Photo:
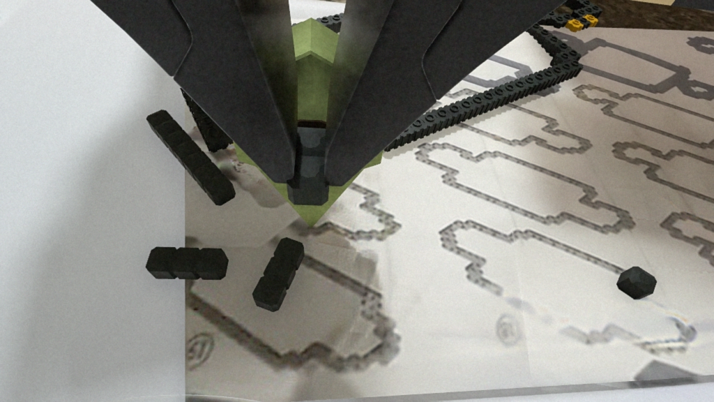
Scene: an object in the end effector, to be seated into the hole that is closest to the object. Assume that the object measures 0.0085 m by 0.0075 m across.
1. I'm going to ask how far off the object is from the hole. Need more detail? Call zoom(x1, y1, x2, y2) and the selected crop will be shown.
zoom(250, 30, 430, 210)
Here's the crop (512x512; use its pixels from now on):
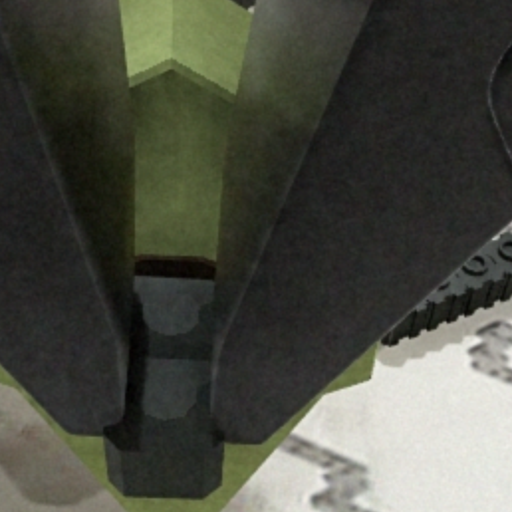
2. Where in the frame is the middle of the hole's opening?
[172, 295]
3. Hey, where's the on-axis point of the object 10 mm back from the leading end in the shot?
[167, 406]
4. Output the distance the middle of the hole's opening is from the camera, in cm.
9.3 cm
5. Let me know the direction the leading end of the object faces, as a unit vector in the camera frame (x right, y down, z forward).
[-0.02, -0.87, 0.50]
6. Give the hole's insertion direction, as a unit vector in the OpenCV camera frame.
[-0.06, -0.83, 0.55]
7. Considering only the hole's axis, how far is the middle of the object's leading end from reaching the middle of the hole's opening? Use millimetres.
8 mm
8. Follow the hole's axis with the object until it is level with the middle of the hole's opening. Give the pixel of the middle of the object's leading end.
[175, 232]
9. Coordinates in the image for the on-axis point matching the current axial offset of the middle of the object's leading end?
[171, 363]
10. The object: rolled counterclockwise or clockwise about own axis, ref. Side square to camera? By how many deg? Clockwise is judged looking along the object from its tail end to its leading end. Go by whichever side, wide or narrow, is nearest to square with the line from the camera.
2.4° counterclockwise
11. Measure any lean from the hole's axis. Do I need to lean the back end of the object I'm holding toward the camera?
Yes.
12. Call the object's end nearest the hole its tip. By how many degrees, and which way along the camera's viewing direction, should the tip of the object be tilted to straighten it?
3.8° away from the camera
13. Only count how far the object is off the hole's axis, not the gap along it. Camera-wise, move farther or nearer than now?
Farther
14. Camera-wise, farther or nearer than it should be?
Nearer
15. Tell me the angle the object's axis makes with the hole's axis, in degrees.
4.2
